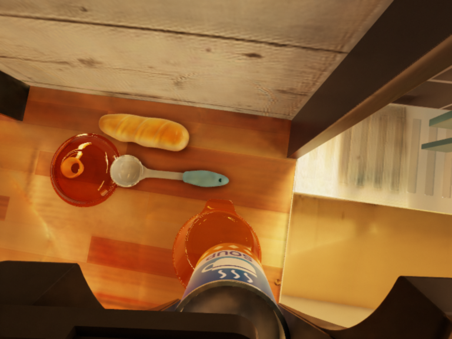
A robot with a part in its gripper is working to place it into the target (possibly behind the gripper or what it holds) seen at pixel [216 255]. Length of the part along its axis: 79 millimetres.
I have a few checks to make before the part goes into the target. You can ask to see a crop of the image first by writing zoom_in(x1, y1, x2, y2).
zoom_in(130, 139, 330, 339)
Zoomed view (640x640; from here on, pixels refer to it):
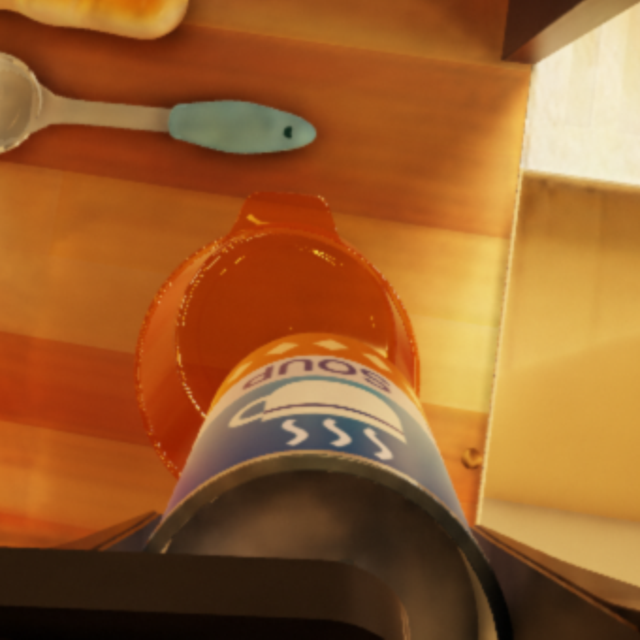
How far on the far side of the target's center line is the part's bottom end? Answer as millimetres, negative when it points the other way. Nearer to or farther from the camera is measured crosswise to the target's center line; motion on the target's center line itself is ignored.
+18.2
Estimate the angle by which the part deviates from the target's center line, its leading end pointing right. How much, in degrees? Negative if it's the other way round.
-1
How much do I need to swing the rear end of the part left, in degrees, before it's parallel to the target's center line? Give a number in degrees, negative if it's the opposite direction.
+1
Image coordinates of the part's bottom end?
[316, 448]
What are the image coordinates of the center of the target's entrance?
[275, 372]
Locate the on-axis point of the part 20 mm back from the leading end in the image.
[315, 484]
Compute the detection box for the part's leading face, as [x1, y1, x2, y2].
[202, 332, 430, 568]
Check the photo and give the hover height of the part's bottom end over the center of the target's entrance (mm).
2.5 mm
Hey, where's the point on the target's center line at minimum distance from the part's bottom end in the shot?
[274, 375]
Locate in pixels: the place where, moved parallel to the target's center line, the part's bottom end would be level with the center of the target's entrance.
[316, 444]
